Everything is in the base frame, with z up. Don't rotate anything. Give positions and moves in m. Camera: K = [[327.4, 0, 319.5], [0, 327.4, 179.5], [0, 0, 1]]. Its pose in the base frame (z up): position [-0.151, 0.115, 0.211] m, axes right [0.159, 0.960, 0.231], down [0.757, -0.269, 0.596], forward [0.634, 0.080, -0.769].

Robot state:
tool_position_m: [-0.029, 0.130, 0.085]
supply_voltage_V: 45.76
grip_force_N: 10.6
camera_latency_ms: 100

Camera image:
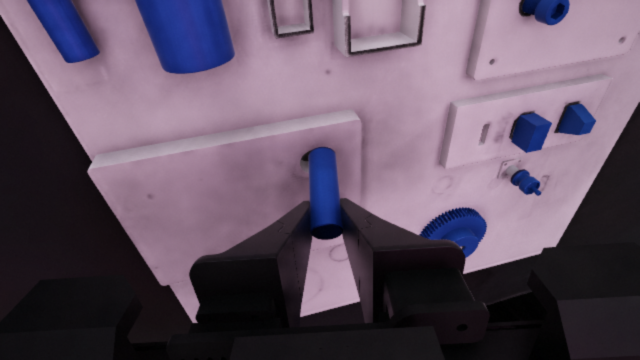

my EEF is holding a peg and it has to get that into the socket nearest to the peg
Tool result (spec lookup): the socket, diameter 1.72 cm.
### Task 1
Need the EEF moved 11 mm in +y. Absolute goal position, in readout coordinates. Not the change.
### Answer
[-0.029, 0.141, 0.085]
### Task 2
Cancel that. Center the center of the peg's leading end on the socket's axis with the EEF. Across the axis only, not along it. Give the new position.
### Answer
[-0.021, 0.125, 0.085]
